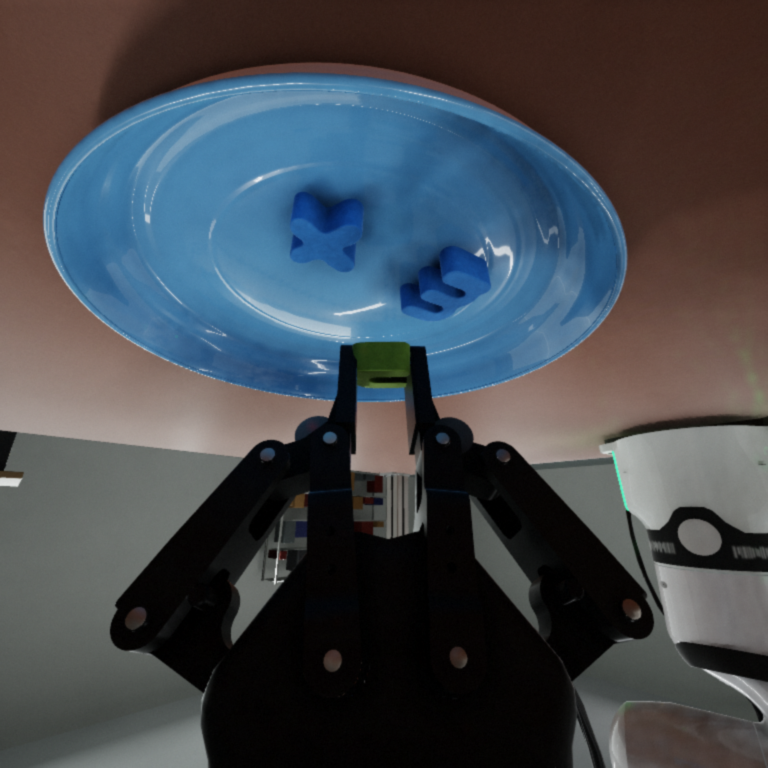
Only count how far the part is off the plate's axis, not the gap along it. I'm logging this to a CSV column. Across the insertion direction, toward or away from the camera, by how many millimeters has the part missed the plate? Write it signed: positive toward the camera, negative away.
3.0
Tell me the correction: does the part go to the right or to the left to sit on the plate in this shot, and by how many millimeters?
To the left, 13.0 millimeters
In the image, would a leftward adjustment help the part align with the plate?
Yes
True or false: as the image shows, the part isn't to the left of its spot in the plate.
True
